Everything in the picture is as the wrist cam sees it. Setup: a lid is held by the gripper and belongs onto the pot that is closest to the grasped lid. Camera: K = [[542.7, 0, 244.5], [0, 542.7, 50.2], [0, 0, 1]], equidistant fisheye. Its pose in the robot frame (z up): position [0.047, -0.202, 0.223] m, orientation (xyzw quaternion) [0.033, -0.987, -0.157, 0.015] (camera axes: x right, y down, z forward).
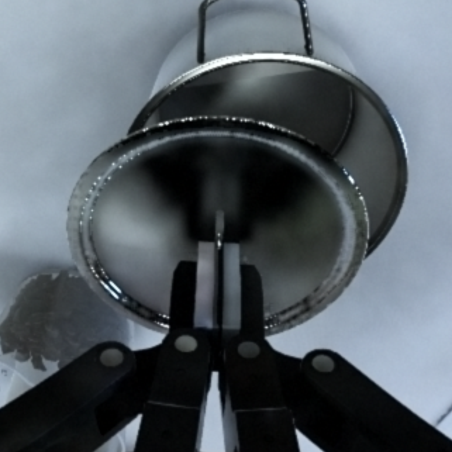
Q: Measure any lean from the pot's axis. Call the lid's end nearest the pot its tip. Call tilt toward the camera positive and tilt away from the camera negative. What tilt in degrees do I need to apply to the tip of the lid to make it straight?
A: -3°

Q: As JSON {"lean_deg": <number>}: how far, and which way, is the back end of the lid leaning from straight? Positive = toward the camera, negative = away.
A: {"lean_deg": -3}

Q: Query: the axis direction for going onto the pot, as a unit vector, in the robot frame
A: [0.00, 0.00, -1.00]

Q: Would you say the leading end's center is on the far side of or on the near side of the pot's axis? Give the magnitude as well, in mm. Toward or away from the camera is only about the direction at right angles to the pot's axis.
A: far side, 16.8 mm

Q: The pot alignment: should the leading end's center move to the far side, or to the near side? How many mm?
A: near side, 16.8 mm

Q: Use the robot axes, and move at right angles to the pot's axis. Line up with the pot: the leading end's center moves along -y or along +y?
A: -y

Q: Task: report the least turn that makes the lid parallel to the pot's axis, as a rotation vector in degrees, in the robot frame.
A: [3, 0, 0]
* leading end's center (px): [216, 243]
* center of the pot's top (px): [264, 192]
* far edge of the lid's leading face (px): [221, 326]
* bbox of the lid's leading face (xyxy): [87, 130, 346, 325]
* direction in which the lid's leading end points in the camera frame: [-0.02, -0.36, 0.93]
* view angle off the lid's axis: 42°
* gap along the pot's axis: 4.7 mm
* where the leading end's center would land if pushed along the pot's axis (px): [217, 234]
